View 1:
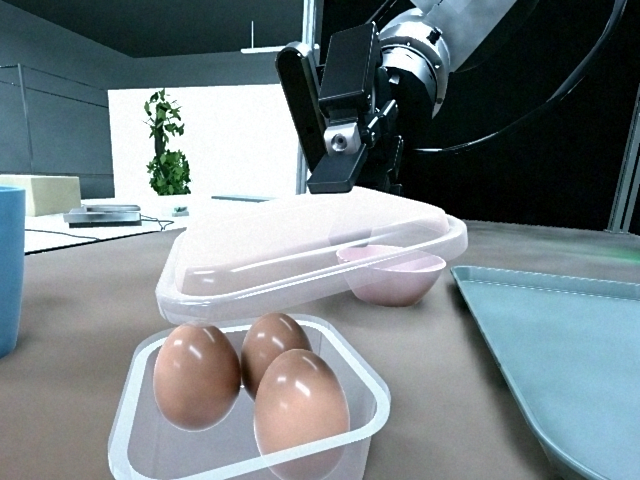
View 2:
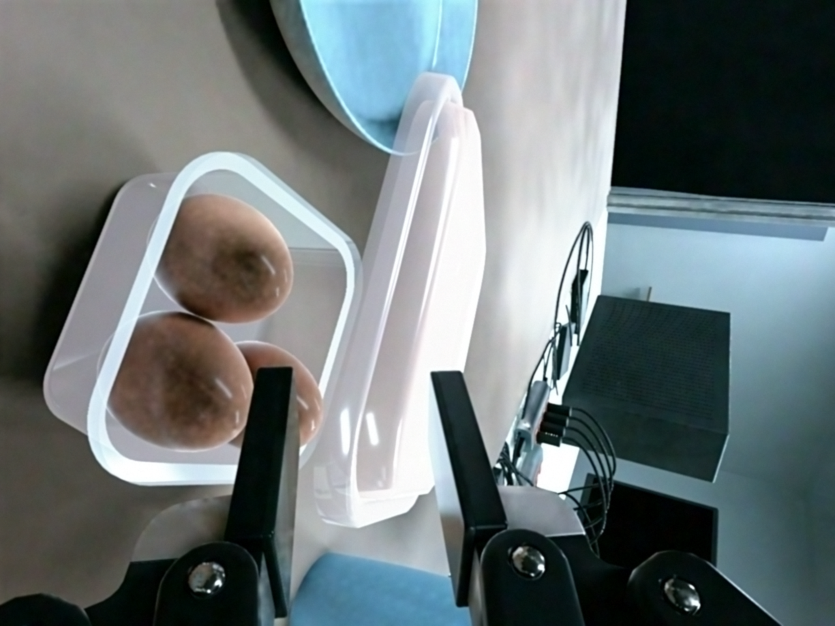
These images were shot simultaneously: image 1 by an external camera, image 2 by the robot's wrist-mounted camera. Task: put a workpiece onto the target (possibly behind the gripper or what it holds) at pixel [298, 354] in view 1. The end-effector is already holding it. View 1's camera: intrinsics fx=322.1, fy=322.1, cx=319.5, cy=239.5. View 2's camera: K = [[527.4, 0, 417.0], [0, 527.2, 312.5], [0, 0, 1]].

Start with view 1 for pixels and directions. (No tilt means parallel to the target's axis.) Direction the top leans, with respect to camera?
Toward the camera.

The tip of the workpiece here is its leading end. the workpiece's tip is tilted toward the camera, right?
no

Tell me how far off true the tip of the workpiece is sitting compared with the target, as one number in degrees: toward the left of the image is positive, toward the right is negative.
-11°

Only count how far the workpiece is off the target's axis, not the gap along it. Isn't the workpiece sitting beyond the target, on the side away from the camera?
Yes
